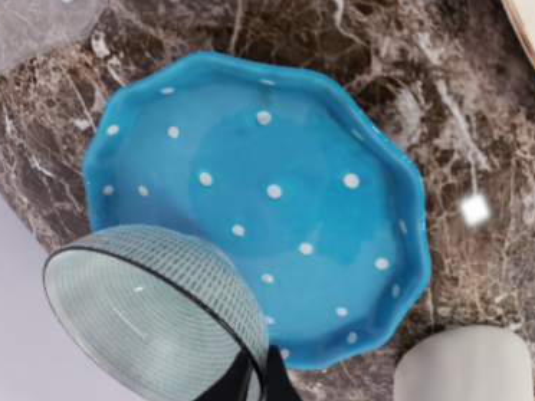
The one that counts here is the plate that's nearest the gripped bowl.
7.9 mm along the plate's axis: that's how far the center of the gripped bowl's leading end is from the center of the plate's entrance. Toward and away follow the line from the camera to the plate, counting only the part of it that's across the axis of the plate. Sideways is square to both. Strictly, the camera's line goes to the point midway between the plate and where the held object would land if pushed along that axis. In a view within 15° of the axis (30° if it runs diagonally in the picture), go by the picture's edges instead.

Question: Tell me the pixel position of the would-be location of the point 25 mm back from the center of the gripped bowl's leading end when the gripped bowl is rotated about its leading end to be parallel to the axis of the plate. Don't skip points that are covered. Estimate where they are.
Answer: (177, 300)
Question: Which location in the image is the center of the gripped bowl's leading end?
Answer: (199, 269)
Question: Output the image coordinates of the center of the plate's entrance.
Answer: (230, 253)
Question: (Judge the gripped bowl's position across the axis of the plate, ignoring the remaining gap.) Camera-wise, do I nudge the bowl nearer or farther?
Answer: nearer
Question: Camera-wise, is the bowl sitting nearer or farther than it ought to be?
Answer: farther
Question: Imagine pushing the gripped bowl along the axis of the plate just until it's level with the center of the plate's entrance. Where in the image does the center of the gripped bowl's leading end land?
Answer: (205, 260)
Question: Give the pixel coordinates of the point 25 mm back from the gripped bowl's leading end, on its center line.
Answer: (177, 301)
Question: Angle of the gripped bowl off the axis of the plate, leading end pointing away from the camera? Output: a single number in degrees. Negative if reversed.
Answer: -1
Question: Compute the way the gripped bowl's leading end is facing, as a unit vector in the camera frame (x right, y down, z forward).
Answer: [0.42, -0.52, 0.74]
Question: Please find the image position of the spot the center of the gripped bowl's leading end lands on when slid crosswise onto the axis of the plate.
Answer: (224, 262)
